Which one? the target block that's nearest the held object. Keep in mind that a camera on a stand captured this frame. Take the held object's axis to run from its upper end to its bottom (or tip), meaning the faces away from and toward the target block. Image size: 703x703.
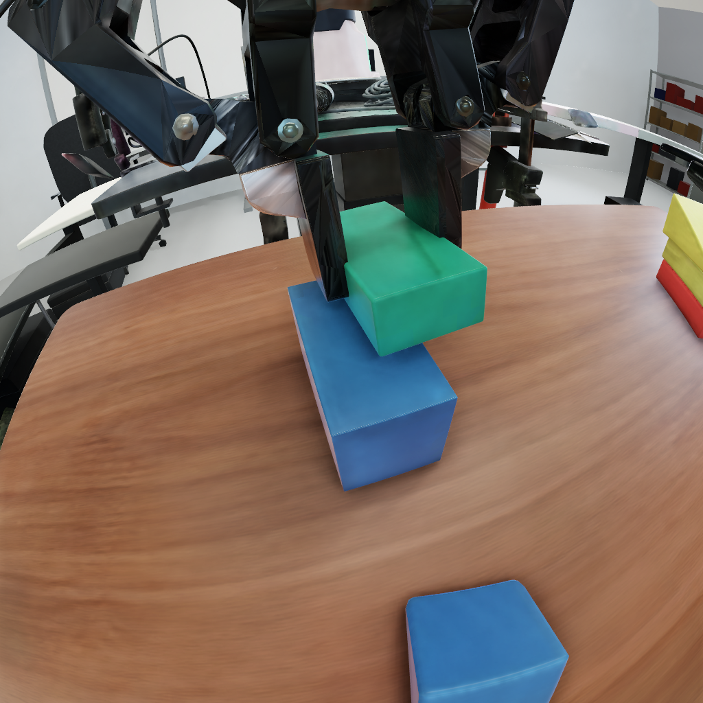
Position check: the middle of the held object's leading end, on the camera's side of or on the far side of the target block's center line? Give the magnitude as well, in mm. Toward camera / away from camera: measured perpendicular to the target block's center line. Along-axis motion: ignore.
Far side, 16.5 mm
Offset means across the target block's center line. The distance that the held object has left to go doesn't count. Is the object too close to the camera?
No.
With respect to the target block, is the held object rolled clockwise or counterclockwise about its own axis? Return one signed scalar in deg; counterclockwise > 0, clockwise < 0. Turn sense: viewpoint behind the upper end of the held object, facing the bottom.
1
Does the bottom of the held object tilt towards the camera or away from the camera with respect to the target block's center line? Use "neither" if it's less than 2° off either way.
Towards
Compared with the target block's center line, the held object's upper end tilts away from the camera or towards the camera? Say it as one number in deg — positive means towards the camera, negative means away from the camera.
-3
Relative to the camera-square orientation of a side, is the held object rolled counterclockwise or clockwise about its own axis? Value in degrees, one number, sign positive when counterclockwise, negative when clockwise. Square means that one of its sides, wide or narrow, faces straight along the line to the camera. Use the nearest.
19
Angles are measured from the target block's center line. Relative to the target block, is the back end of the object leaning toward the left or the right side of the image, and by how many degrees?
Toward the left side, 5 degrees
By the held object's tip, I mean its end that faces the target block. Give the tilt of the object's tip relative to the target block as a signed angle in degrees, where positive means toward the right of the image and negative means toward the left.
+5°
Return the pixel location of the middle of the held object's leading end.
(386, 282)
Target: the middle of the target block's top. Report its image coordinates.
(356, 330)
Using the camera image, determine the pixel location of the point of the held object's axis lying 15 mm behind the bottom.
(379, 235)
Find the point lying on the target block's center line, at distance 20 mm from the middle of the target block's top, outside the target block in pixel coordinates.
(350, 264)
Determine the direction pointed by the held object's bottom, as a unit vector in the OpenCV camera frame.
[0.16, 0.75, 0.65]
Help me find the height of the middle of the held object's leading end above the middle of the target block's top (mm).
4.2 mm
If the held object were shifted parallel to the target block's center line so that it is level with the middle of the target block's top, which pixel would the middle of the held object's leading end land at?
(386, 293)
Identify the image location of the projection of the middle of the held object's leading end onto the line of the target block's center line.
(355, 318)
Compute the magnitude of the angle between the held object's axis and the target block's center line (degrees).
6°
